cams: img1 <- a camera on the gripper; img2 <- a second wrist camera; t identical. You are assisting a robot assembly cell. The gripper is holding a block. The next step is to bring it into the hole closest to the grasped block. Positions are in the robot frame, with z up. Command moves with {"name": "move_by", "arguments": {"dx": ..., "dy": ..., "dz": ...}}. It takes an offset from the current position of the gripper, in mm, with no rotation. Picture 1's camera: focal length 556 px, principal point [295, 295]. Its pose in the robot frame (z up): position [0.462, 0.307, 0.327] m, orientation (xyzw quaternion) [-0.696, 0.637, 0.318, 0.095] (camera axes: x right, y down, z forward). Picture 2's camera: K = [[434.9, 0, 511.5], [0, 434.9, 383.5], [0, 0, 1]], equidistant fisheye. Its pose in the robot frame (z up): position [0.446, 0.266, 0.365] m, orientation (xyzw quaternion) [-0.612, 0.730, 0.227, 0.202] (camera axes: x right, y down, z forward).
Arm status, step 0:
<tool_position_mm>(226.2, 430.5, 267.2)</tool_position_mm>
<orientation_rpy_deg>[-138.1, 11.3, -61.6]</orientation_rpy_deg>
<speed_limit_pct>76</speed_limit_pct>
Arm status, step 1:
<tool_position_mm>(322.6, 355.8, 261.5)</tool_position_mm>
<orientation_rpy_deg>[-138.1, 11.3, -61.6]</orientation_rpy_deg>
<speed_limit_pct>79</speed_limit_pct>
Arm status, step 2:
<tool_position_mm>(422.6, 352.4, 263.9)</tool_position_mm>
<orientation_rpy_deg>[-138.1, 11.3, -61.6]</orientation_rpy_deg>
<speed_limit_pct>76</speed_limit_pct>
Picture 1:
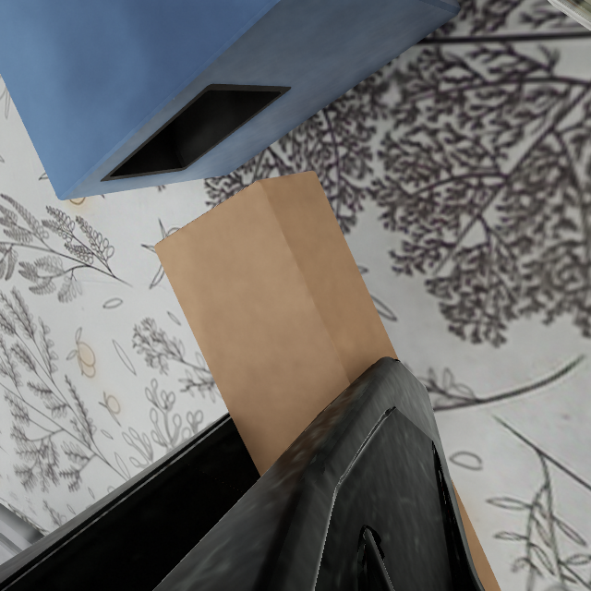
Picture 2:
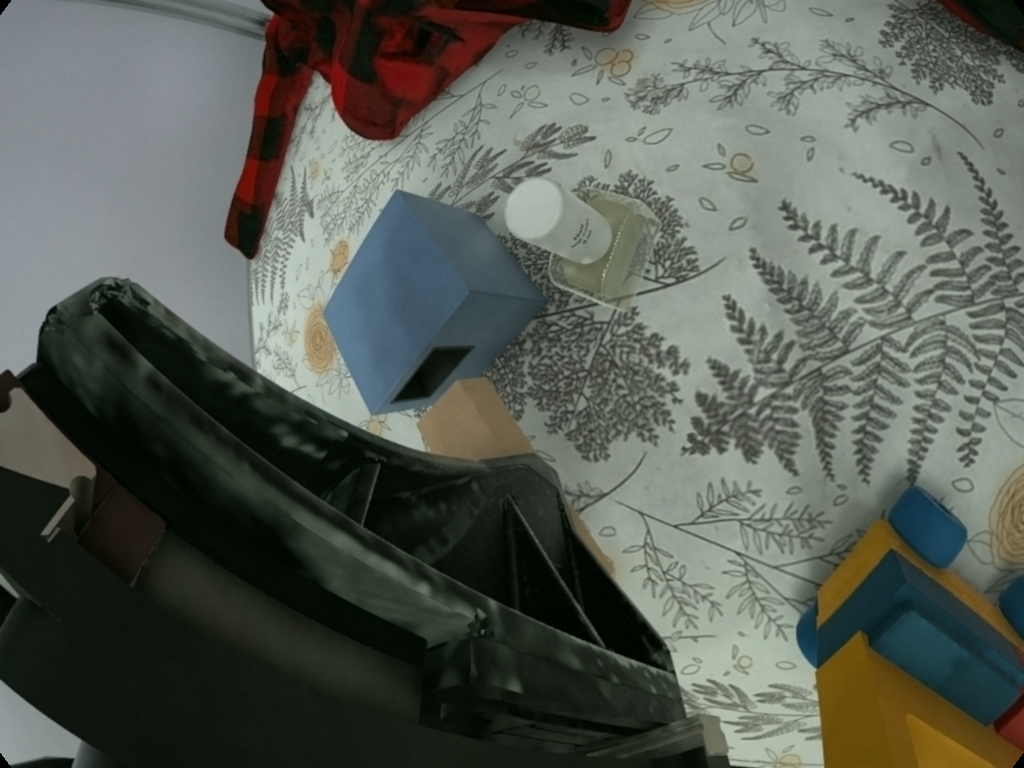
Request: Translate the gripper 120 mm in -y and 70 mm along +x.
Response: {"name": "move_by", "arguments": {"dx": 70.0, "dy": -120.0, "dz": 0.0}}
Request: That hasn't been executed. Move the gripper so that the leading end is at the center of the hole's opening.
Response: {"name": "move_by", "arguments": {"dx": 10.5, "dy": 15.8, "dz": -8.9}}
